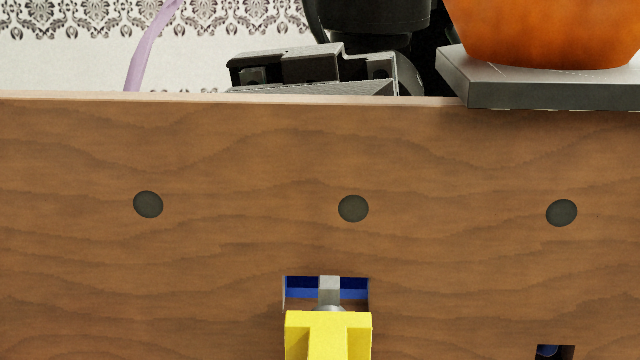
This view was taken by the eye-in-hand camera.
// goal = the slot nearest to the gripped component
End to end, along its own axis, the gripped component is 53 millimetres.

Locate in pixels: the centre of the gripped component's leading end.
[328, 307]
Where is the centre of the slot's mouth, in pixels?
[326, 295]
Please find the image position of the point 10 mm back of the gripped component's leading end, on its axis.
[328, 344]
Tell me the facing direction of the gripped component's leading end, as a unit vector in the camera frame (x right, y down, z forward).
[0.02, -0.48, 0.88]
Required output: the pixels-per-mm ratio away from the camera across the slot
4.1
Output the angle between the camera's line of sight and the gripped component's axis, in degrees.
40°
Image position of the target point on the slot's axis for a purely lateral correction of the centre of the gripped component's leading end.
[325, 316]
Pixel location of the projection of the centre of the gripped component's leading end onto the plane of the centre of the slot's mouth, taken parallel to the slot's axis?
[329, 286]
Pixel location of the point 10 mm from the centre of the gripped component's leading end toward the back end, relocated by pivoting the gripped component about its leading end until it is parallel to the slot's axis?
[328, 339]
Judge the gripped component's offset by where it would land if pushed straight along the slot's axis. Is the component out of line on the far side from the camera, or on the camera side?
On the camera side, 2.1 mm.
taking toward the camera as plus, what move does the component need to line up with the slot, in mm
-2.1 mm
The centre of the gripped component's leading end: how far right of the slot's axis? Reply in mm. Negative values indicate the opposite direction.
+0.6
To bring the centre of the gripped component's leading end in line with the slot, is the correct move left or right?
left
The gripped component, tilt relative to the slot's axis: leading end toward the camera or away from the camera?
toward
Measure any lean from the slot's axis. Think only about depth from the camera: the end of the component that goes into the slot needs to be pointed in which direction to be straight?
Away from the camera
